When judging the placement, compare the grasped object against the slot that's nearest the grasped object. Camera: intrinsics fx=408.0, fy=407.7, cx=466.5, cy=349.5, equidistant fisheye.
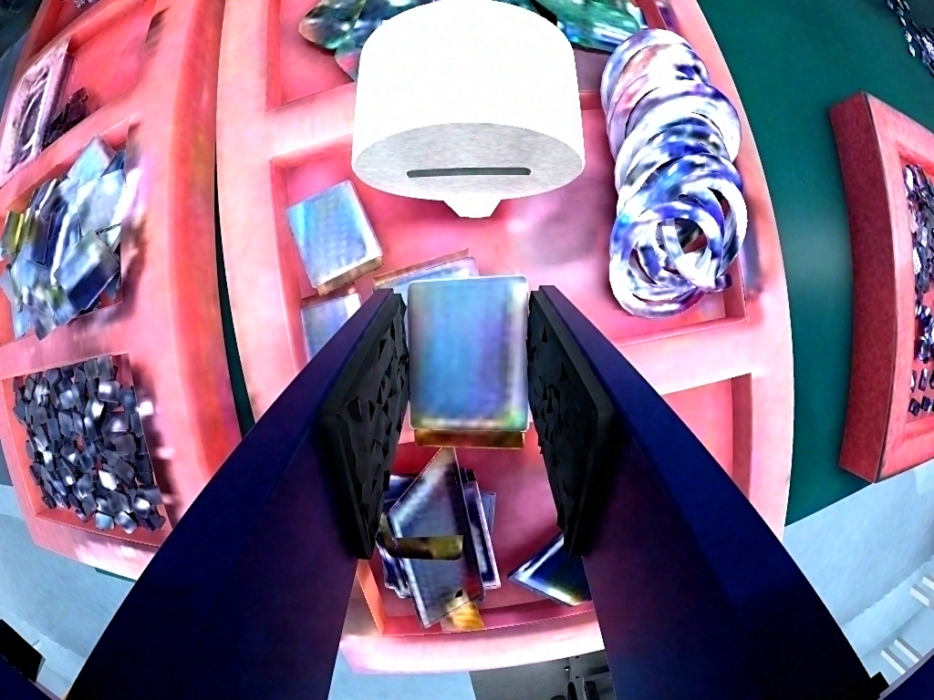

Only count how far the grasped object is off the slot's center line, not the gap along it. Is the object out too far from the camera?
No
